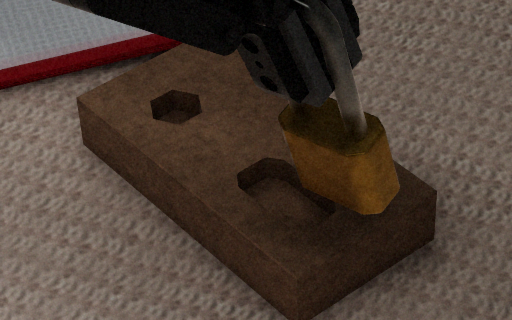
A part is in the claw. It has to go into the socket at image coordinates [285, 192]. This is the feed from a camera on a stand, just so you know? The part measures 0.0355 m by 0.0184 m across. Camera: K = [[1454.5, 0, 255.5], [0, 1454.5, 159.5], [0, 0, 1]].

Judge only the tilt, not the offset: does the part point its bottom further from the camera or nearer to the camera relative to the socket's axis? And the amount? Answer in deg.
Further, 9°
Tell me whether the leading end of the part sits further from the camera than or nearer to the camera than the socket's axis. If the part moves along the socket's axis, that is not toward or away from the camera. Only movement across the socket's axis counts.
Nearer
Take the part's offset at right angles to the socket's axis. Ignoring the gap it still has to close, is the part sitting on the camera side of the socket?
Yes
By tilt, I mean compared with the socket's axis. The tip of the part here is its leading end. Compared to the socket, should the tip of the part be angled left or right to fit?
Left.
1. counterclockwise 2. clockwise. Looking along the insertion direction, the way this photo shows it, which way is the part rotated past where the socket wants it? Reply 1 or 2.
1
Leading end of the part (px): (348, 182)
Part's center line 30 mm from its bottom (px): (330, 125)
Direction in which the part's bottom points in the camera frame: [0.23, 0.62, 0.75]
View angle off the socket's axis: 47°
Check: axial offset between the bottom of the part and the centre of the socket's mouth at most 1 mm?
No
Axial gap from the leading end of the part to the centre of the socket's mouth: 19.8 mm
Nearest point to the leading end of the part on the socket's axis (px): (284, 149)
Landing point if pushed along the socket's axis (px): (347, 225)
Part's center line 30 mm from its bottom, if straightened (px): (348, 113)
